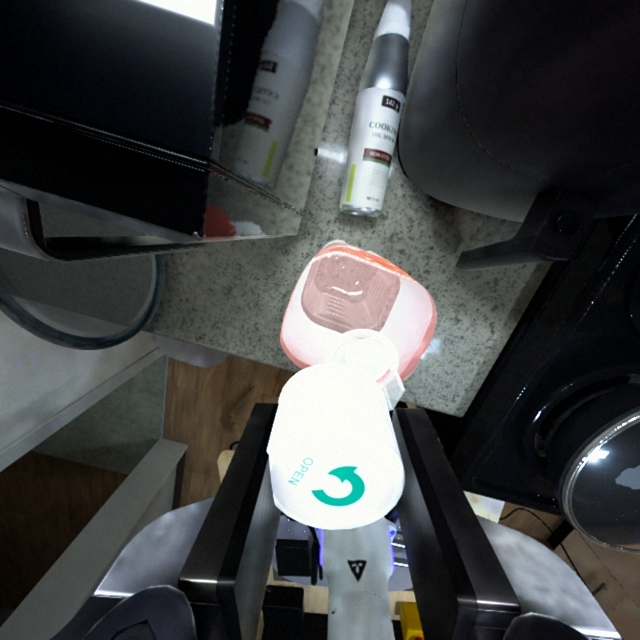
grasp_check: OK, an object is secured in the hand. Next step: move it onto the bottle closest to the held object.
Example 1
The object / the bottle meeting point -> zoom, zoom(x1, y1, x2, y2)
zoom(200, 300, 470, 570)
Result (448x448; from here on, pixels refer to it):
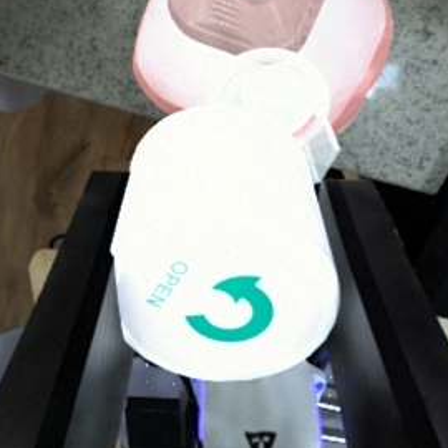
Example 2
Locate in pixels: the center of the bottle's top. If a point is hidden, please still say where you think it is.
x=282, y=148
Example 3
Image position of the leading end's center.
x=219, y=181
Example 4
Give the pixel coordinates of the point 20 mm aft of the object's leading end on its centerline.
x=217, y=283
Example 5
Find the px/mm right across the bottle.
4.5
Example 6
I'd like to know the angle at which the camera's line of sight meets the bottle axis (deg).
35°
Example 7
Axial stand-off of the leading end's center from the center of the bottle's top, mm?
20.4 mm
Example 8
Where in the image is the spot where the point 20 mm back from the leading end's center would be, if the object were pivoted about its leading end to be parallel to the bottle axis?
x=216, y=283
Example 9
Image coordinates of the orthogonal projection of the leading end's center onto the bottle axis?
x=297, y=216
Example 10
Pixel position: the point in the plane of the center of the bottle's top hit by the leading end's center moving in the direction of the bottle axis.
x=220, y=119
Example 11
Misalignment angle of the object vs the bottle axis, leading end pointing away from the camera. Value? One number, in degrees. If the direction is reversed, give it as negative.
0
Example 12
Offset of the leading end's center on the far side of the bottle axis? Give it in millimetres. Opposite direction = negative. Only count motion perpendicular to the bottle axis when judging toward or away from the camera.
-8.5
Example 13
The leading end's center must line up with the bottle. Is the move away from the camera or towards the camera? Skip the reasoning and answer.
Away
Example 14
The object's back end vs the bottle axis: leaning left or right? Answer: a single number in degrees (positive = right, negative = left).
0
